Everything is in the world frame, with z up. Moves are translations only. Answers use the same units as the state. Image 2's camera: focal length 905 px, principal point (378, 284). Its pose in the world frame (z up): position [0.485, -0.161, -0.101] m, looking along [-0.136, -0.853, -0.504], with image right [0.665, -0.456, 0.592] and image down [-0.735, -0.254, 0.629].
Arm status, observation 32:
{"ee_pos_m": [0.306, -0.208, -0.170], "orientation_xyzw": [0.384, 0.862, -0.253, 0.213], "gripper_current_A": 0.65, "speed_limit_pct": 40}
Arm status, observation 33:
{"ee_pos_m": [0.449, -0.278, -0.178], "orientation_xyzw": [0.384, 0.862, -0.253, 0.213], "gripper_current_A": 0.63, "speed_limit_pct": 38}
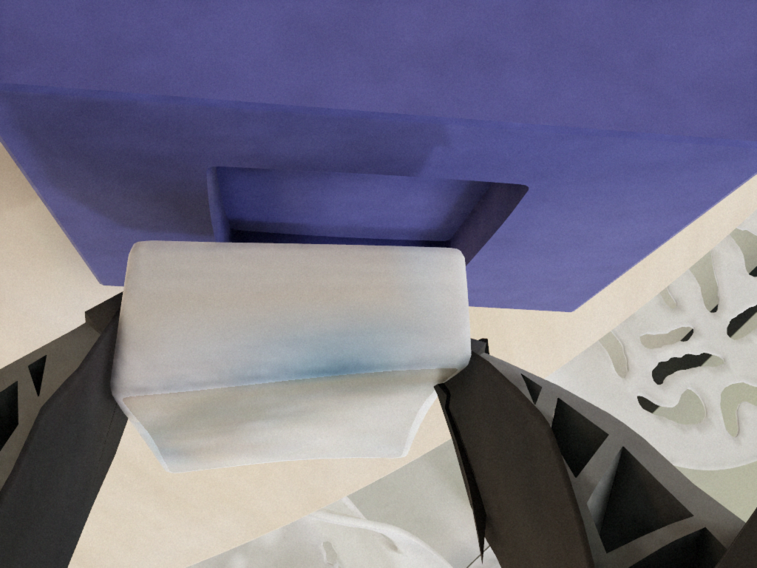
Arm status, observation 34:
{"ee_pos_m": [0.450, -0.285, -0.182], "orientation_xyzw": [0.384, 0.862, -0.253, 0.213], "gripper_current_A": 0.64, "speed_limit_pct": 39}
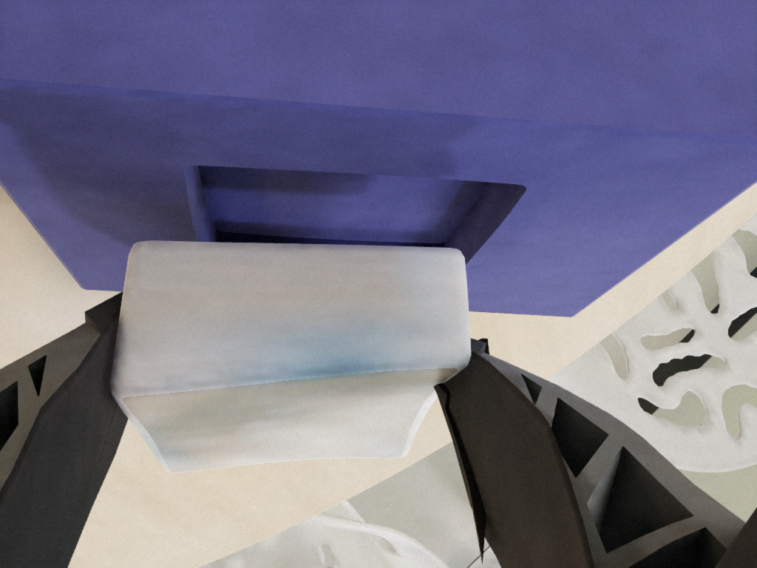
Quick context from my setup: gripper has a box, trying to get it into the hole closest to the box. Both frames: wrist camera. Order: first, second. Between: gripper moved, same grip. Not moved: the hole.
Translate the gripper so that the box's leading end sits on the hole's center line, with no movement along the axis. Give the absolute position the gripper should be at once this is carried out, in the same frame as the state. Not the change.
[0.454, -0.289, -0.178]
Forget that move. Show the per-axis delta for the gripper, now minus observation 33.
[0.001, -0.007, -0.004]
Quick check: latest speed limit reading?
39%
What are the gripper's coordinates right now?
[0.450, -0.285, -0.182]
